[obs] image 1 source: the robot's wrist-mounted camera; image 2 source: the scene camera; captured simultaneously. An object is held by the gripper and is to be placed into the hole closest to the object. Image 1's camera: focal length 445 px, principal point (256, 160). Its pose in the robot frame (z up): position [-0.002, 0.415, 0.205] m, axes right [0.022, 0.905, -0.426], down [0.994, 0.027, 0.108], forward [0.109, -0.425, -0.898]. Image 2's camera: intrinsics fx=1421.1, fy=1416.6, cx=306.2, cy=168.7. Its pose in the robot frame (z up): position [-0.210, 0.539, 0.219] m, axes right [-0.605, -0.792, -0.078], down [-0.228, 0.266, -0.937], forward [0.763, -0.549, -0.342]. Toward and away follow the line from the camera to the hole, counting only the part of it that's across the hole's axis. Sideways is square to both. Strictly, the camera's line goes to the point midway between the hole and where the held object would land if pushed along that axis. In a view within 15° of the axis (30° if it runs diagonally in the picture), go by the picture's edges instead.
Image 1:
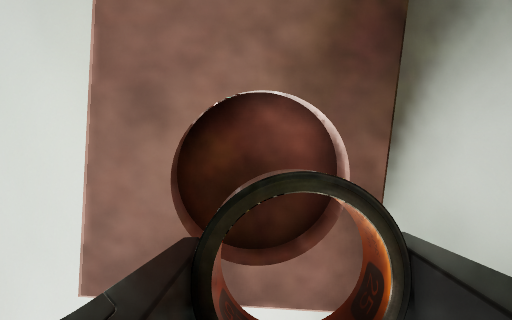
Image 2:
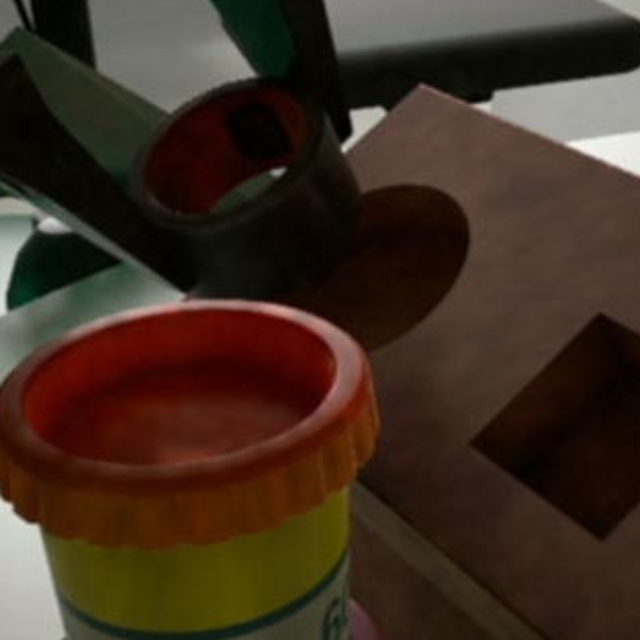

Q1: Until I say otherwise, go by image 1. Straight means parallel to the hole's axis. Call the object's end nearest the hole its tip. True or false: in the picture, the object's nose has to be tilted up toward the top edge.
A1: True
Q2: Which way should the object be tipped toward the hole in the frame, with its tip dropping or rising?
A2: rising
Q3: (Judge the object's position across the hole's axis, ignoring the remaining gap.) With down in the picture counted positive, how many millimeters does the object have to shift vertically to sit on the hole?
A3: -18 mm
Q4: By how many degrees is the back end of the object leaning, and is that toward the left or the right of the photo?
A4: 3°, toward the left.
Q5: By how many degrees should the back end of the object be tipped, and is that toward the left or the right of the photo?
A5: 3°, toward the right.
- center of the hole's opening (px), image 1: (261, 180)
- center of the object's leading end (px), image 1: (291, 255)
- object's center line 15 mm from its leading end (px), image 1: (298, 269)
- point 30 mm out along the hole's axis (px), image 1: (270, 202)
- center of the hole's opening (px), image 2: (363, 268)
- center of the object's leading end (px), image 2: (266, 228)
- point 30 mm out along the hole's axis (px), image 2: (301, 174)
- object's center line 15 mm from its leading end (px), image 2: (241, 183)
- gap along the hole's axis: 13 mm
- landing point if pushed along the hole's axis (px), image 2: (294, 267)
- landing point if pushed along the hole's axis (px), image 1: (285, 240)
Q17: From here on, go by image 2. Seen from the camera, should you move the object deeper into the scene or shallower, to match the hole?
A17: Shallower
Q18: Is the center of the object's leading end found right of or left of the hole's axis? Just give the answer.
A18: left
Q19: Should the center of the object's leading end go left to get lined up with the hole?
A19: no
